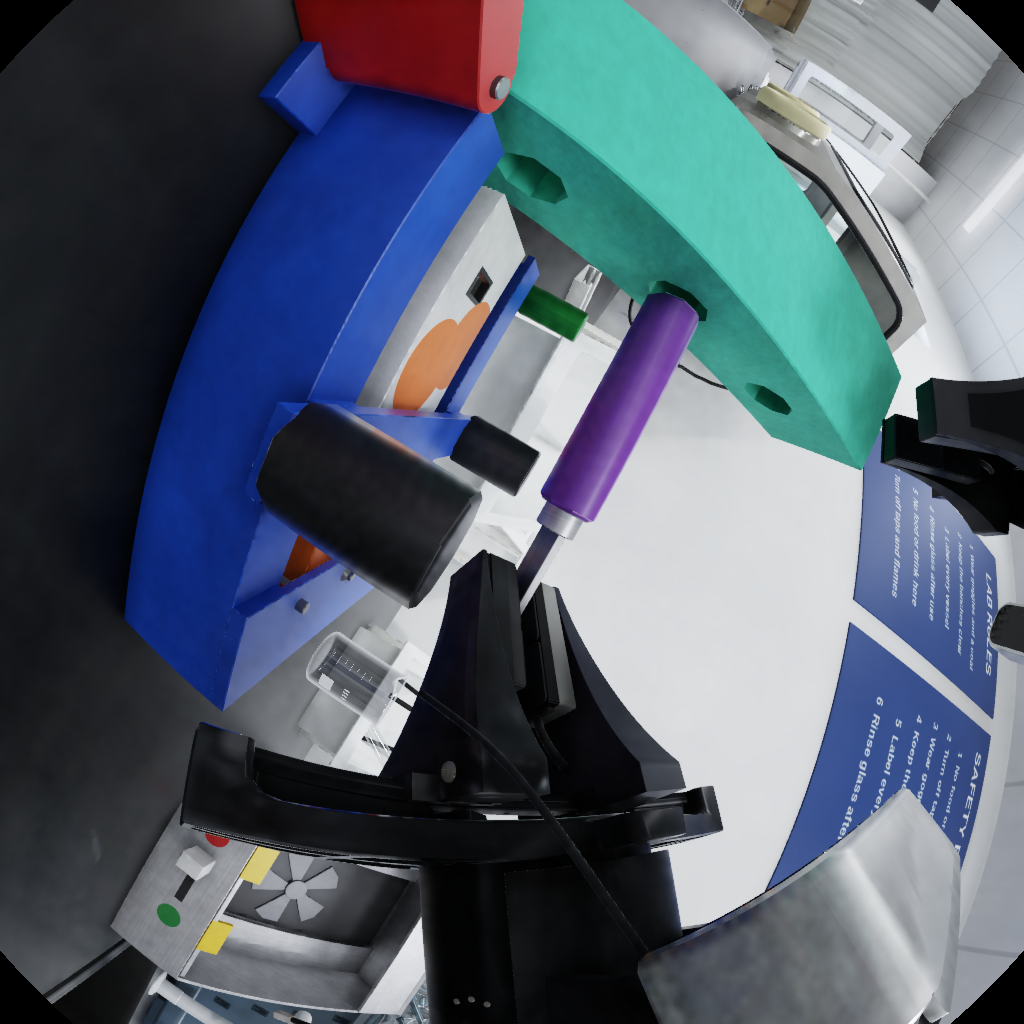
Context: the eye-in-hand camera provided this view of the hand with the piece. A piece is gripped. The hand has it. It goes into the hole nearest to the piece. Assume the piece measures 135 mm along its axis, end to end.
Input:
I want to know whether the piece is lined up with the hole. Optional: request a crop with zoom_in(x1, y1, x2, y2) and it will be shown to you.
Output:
zoom_in(530, 250, 790, 510)
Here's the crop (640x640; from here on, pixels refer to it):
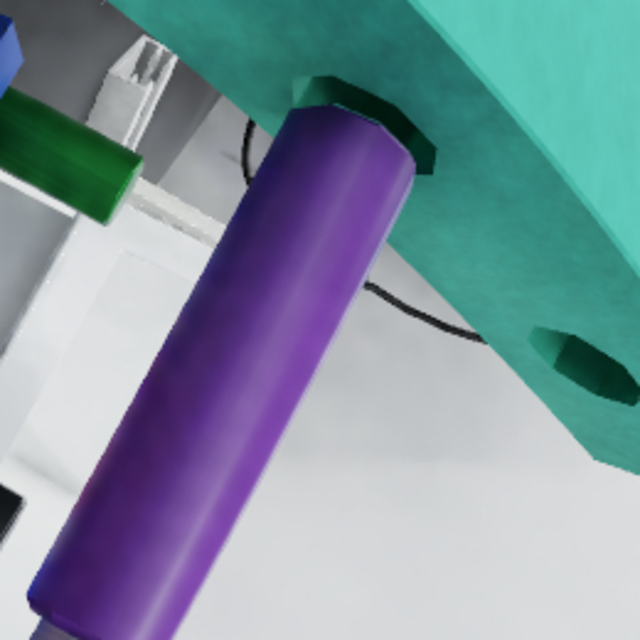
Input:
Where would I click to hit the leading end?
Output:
(356, 139)
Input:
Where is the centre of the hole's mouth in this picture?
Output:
(363, 126)
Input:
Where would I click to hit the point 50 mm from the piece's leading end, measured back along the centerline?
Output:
(187, 460)
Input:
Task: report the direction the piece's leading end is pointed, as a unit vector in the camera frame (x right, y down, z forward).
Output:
[0.48, -0.87, -0.10]
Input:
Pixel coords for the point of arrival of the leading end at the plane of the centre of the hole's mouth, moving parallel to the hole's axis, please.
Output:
(364, 125)
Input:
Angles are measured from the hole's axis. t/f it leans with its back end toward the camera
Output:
true
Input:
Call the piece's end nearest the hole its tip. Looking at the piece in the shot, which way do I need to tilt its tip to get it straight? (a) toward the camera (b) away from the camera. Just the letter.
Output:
a
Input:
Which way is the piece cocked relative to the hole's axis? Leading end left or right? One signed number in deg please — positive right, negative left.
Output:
-2
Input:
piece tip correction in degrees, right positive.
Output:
2
